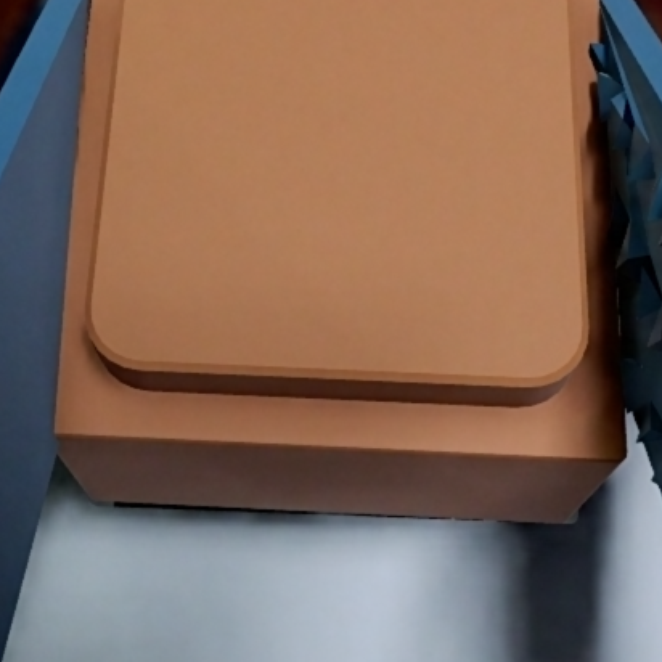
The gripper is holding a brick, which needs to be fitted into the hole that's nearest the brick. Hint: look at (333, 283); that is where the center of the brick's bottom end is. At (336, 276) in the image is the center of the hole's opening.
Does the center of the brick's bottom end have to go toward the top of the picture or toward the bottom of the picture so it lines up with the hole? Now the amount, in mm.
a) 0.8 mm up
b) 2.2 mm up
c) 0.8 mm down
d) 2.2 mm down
b
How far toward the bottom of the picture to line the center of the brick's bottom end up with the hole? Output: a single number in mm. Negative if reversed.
-2.2
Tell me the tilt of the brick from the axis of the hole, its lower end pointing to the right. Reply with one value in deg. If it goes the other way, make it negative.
0
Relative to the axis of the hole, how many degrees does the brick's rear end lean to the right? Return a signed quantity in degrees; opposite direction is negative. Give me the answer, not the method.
0
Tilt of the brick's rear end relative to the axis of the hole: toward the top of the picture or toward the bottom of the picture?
up
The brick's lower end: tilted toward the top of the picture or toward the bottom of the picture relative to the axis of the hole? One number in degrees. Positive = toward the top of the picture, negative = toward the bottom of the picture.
-4
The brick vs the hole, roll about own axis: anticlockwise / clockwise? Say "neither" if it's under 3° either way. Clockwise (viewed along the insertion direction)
neither
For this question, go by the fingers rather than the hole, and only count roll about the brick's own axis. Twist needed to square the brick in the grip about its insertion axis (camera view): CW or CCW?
CCW
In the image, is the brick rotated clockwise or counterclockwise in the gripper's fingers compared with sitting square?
clockwise
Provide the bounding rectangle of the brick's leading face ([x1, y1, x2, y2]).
[87, 77, 569, 524]
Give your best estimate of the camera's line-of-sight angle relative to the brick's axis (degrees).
19
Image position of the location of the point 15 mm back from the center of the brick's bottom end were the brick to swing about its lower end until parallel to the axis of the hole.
(339, 221)
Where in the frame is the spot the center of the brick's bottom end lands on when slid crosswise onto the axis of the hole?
(338, 253)
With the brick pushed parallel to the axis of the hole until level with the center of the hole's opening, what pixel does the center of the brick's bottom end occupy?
(331, 305)
